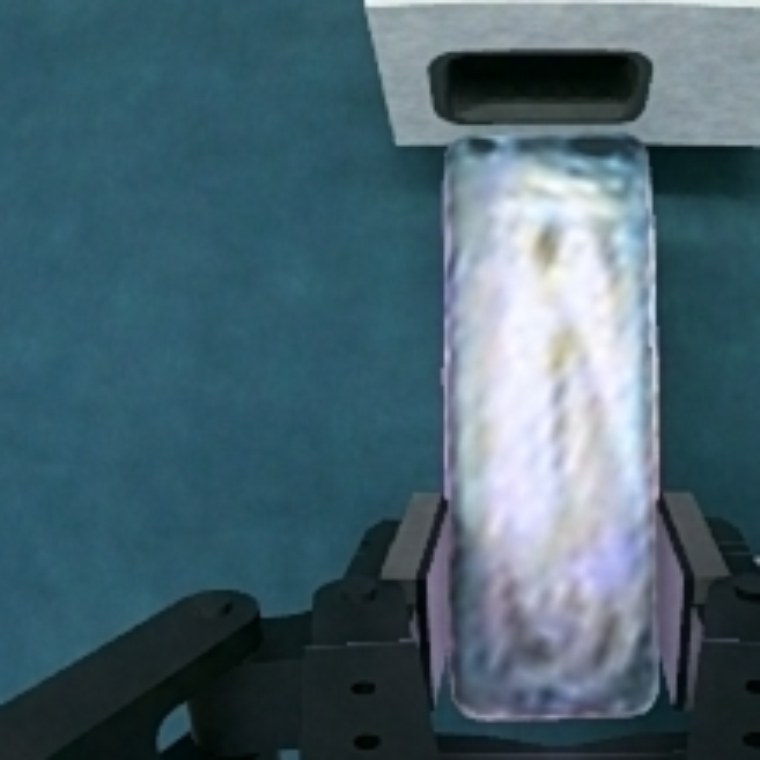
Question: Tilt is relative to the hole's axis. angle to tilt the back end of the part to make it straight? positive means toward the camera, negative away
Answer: +10°
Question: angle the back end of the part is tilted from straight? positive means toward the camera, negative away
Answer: -10°
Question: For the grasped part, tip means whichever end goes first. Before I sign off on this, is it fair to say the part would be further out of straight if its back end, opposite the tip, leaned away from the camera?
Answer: Yes
